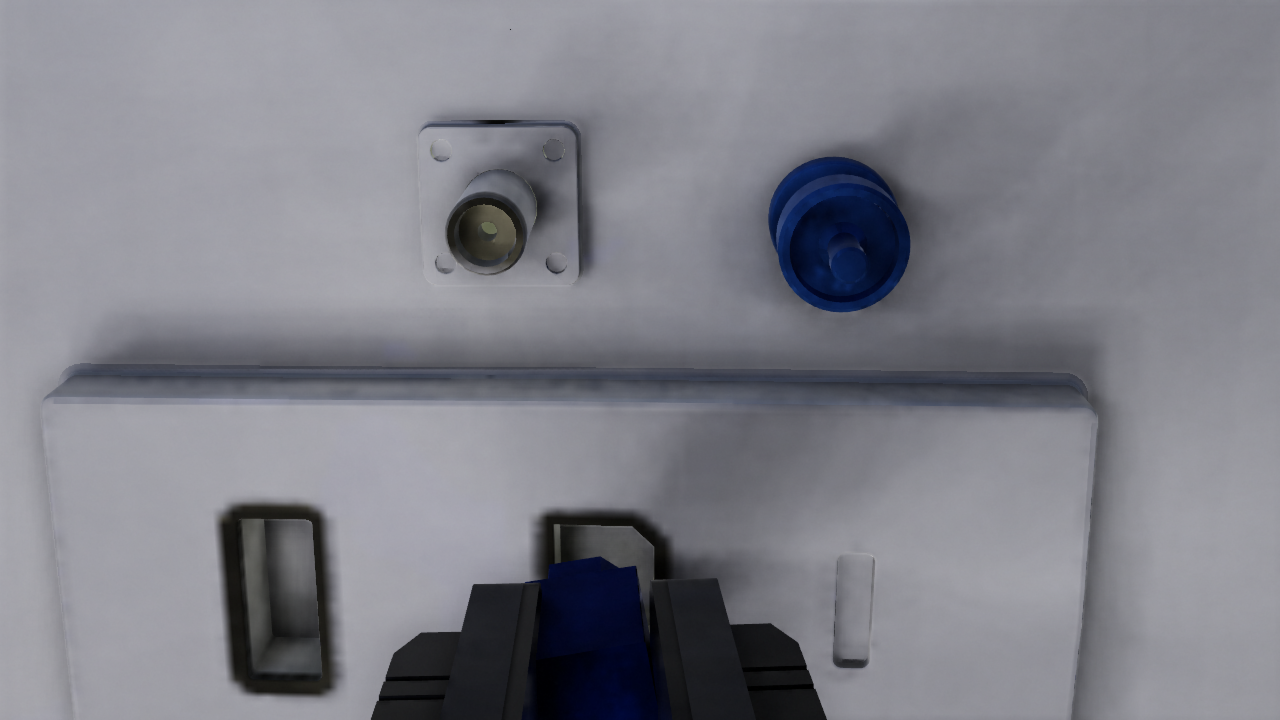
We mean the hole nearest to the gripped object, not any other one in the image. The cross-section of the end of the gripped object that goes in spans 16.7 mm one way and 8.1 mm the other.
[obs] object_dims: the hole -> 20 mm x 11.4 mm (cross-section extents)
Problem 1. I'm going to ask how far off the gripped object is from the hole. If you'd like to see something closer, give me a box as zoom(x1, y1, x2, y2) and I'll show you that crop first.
zoom(430, 370, 780, 720)
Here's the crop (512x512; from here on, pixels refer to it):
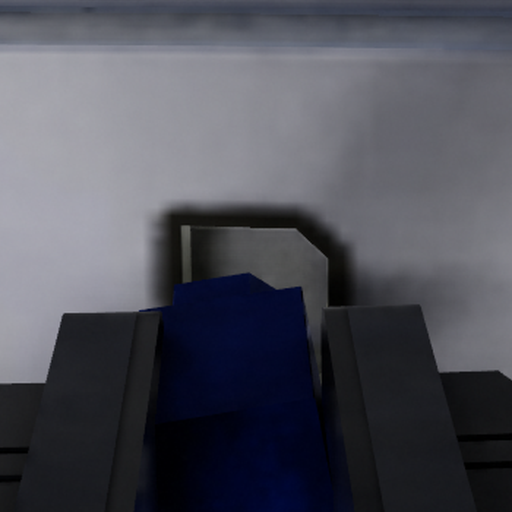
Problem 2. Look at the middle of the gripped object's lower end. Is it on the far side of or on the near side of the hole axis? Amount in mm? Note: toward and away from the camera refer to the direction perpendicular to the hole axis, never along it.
far side, 1 mm
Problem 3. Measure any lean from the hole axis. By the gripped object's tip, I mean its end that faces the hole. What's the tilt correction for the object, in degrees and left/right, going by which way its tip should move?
4° right
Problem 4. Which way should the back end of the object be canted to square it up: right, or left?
It should be canted left.
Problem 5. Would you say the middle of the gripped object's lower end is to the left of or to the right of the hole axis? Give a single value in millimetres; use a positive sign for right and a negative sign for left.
-1
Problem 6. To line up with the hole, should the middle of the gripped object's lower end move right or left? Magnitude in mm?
right, 1 mm
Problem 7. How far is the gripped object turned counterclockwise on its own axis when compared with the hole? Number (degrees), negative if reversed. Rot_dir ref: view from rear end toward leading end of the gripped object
9
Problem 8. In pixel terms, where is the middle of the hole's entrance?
(255, 346)
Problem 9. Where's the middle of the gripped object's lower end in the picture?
(243, 373)
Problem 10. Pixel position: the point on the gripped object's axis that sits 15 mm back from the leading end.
(247, 472)
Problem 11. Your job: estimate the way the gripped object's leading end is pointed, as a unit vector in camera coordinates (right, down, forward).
[-0.05, -0.29, 0.95]
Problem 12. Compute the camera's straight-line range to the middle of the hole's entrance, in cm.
17.7 cm
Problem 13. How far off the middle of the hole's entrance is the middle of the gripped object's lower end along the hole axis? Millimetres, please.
4 mm
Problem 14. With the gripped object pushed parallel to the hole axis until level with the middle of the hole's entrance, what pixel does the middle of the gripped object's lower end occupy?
(245, 352)
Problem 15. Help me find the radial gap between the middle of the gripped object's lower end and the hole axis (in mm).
1 mm
